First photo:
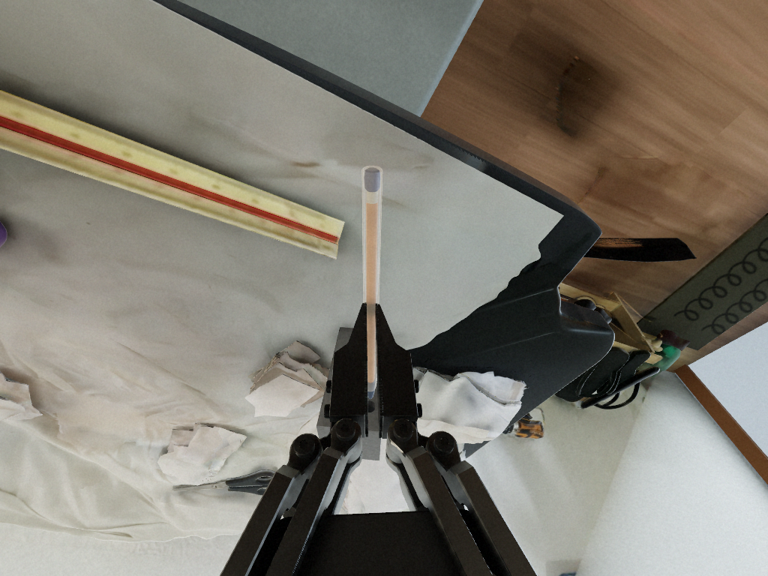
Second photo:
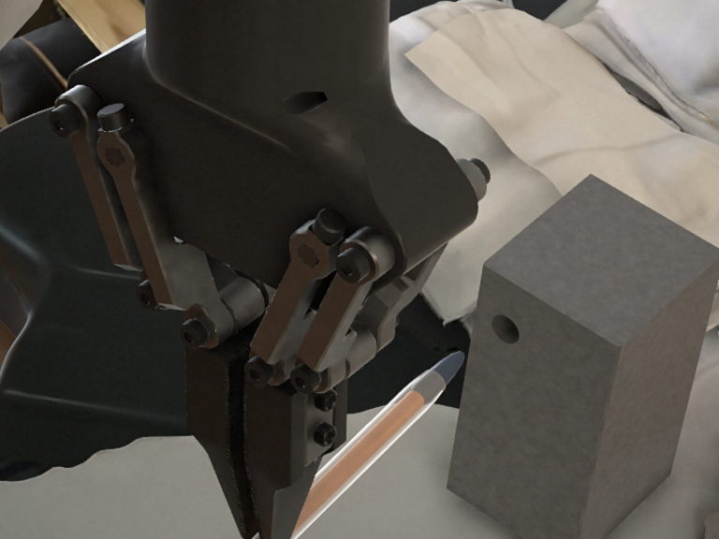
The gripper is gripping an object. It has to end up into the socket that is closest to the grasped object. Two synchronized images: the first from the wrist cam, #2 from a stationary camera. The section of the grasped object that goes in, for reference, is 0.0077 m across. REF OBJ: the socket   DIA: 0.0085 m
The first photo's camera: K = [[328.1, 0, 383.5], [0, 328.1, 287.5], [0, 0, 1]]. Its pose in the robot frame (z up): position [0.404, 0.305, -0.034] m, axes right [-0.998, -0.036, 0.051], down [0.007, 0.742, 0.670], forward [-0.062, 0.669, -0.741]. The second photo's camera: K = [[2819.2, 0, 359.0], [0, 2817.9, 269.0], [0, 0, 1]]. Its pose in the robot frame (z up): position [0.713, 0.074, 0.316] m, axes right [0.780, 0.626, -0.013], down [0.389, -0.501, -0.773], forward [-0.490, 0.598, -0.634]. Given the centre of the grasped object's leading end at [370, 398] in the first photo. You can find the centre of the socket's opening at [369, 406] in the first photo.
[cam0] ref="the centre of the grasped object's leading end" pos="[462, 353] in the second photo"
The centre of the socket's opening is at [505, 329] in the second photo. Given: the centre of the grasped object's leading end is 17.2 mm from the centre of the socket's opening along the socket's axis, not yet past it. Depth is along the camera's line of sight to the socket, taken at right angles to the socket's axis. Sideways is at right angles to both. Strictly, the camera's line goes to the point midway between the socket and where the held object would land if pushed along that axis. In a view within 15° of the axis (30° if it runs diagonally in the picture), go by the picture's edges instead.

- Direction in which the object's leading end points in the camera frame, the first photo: [-0.03, 0.80, 0.60]
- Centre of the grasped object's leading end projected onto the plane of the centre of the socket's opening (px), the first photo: [370, 411]
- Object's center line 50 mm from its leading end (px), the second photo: [335, 477]

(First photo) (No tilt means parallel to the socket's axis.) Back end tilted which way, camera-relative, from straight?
Away from the camera.

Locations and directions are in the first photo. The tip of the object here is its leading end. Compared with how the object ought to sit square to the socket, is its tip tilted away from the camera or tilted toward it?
Toward it
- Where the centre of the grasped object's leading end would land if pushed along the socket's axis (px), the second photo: [504, 317]

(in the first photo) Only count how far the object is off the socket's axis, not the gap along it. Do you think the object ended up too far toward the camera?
Yes

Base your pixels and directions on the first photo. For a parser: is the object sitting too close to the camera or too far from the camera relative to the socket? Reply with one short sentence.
It is too close to the camera.

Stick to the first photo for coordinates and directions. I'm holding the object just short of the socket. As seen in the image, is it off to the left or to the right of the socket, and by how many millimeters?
To the right, 0.6 mm

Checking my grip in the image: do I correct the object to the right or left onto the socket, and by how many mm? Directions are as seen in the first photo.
Left, 0.6 mm
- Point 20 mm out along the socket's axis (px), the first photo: [369, 390]
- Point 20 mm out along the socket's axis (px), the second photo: [457, 370]

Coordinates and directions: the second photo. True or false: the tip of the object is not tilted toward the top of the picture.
False

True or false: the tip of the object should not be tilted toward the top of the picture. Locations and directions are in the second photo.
True
